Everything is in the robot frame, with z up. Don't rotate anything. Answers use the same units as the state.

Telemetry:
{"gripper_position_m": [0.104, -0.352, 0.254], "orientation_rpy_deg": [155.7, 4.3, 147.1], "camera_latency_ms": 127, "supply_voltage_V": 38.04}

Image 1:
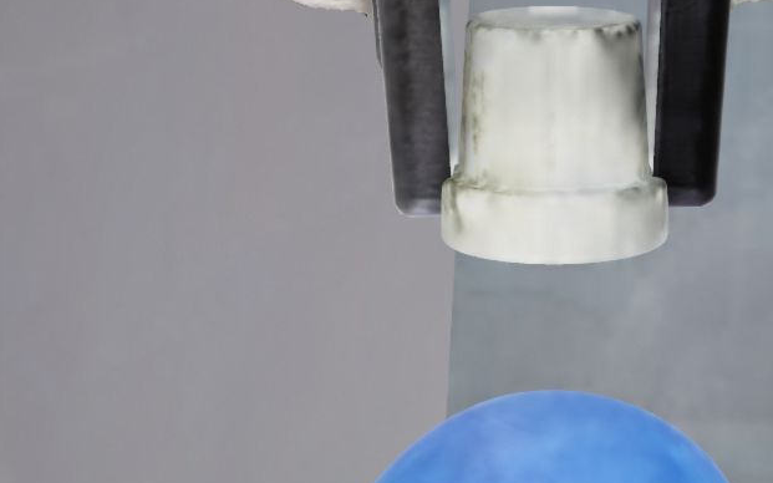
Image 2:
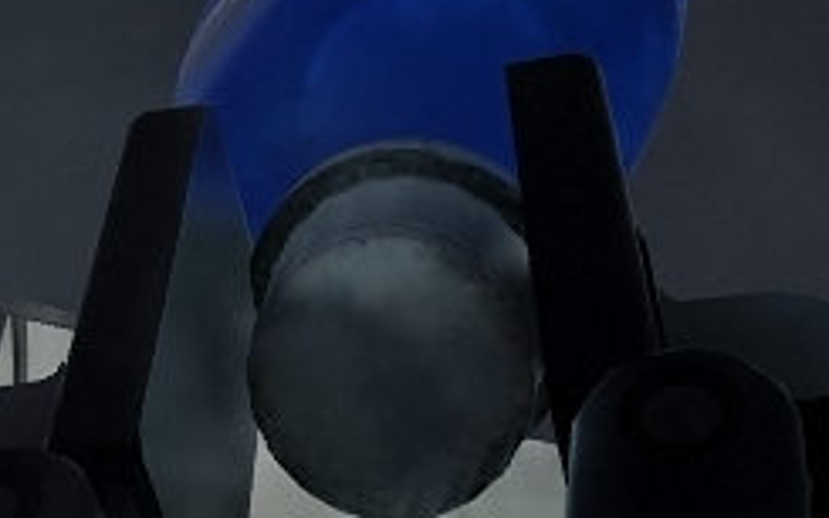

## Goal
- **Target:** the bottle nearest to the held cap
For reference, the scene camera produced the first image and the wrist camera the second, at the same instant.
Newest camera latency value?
127 ms

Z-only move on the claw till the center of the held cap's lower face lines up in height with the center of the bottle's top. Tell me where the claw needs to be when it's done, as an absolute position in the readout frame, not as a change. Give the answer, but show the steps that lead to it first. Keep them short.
Now at [0.104, -0.352, 0.254]
Move by [0.000, 0.000, -0.022]
x: 0.104 + 0.000 = 0.104
y: -0.352 + 0.000 = -0.352
z: 0.254 - 0.022 = 0.232
=> [0.104, -0.352, 0.232]
